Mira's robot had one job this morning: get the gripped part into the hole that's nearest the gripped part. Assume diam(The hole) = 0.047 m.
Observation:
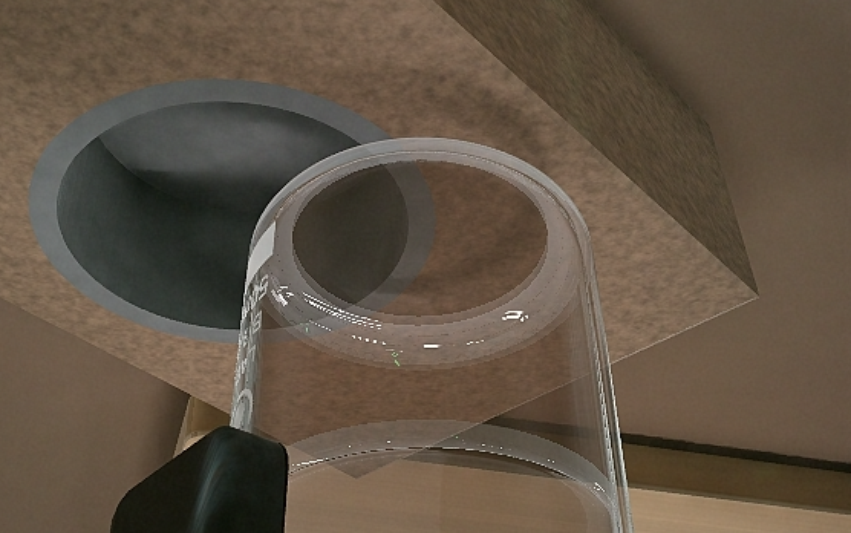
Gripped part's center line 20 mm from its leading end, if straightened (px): (426, 369)
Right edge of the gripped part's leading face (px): (573, 246)
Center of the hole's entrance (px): (234, 229)

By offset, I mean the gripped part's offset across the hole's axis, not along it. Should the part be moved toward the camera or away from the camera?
away from the camera

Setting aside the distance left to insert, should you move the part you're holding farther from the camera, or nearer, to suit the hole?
Farther
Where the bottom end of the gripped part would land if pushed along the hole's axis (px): (418, 212)
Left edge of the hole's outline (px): (58, 226)
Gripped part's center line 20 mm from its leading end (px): (421, 368)
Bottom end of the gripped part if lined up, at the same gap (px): (232, 257)

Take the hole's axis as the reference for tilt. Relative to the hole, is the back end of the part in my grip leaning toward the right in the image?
No

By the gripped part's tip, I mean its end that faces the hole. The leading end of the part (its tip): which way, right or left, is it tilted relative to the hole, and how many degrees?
Right, 1.7°
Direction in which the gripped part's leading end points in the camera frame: [0.02, -0.75, 0.66]
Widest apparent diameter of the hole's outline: 353 px
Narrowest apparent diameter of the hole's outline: 226 px
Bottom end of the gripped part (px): (419, 240)

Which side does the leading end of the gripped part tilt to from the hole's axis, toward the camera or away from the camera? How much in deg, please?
Away, 0.6°
